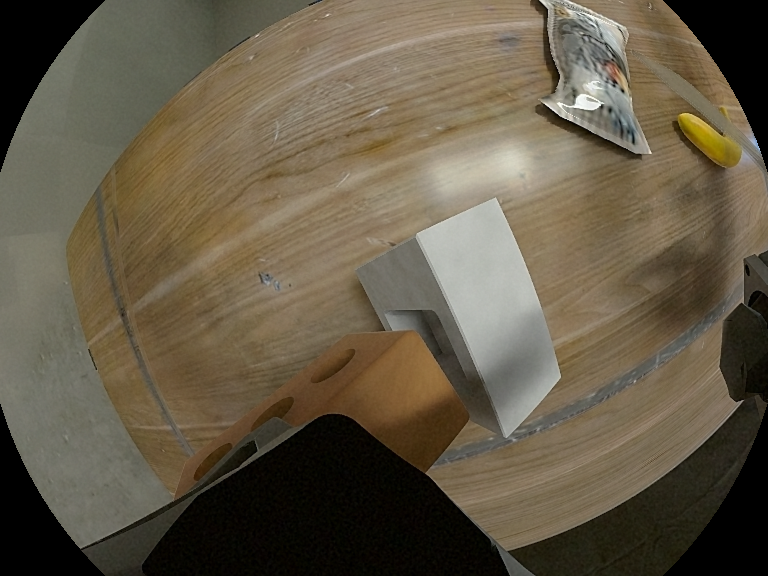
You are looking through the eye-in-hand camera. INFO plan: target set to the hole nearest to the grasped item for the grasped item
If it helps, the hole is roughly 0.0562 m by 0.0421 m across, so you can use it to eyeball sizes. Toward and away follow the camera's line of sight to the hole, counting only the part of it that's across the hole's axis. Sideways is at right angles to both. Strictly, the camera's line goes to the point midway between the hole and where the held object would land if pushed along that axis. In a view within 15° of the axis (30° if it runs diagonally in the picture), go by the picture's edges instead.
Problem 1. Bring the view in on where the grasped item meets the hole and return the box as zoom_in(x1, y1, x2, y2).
zoom_in(260, 200, 550, 490)
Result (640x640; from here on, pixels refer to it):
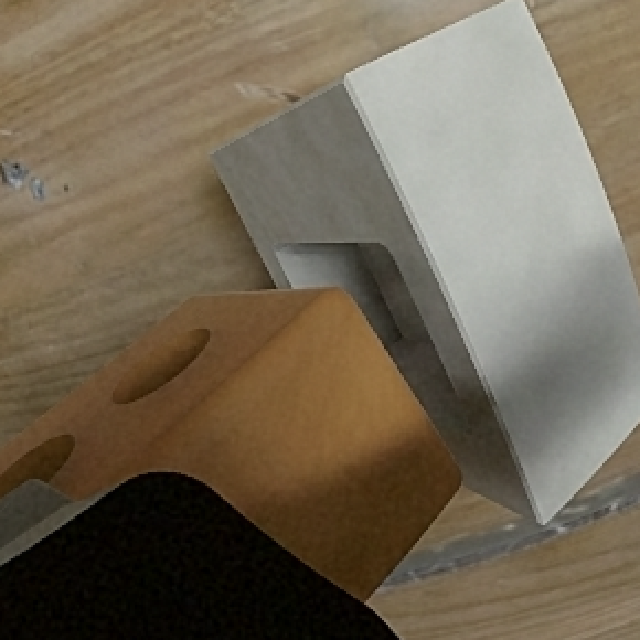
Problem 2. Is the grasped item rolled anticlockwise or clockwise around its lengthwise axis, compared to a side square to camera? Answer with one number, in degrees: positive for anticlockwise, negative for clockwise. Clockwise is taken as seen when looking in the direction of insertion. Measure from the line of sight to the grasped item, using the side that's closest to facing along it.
-27
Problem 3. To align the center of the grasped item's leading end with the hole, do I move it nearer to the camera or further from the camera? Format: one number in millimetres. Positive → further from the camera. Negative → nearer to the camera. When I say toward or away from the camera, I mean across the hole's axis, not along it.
14
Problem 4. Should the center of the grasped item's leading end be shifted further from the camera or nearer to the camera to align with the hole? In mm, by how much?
14 mm further
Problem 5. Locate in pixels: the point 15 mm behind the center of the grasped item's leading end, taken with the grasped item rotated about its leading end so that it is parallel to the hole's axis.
(249, 417)
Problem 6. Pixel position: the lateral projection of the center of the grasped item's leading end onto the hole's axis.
(295, 371)
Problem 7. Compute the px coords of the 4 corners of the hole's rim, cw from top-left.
(269, 243), (386, 241), (475, 437), (341, 381)
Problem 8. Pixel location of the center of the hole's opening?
(359, 328)
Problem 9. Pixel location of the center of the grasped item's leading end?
(317, 372)
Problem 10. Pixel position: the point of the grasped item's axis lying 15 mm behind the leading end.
(260, 428)
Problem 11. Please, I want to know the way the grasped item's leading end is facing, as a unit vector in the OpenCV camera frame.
[0.68, -0.53, 0.50]
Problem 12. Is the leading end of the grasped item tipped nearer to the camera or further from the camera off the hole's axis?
further
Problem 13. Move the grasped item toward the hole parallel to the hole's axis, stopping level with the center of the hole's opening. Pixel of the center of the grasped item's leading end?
(387, 324)
